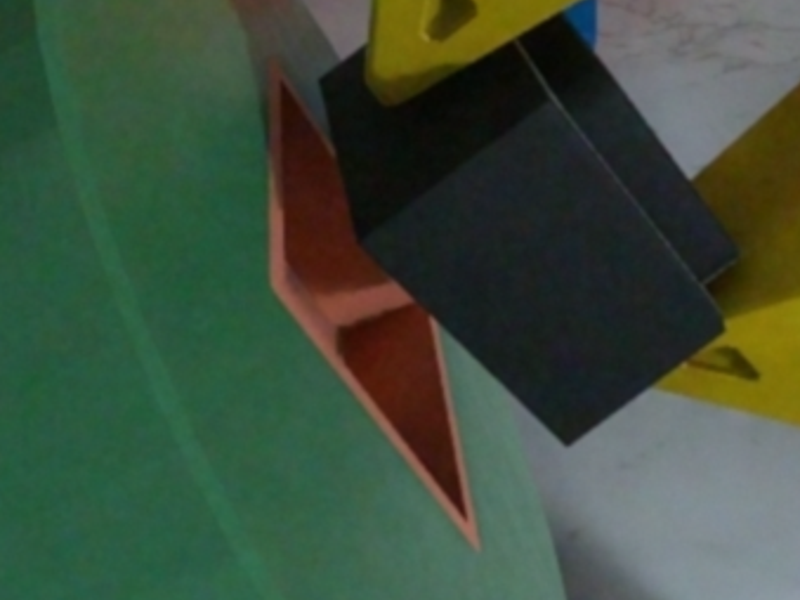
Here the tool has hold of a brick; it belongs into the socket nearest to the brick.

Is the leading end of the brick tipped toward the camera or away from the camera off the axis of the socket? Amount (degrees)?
Away, 2.0 degrees
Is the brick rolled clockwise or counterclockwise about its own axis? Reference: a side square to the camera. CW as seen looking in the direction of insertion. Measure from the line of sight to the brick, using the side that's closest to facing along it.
Counterclockwise
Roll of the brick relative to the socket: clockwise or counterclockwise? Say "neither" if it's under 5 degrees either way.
neither
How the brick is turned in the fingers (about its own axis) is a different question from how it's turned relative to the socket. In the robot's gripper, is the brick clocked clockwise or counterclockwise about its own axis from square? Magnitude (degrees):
Counterclockwise, 9.9 degrees
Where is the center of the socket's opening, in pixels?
(370, 292)
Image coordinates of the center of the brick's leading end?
(436, 256)
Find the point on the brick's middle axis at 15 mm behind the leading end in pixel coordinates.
(560, 164)
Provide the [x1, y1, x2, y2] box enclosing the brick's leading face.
[316, 78, 568, 450]
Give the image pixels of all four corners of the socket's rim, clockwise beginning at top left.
(279, 76), (425, 295), (468, 526), (284, 287)
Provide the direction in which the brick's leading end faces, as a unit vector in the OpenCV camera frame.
[-0.80, 0.60, 0.04]
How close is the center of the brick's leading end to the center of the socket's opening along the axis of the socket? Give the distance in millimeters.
7.4 mm
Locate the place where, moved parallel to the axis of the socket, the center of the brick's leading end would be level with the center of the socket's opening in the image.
(368, 288)
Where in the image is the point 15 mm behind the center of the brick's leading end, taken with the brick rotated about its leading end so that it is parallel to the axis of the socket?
(575, 190)
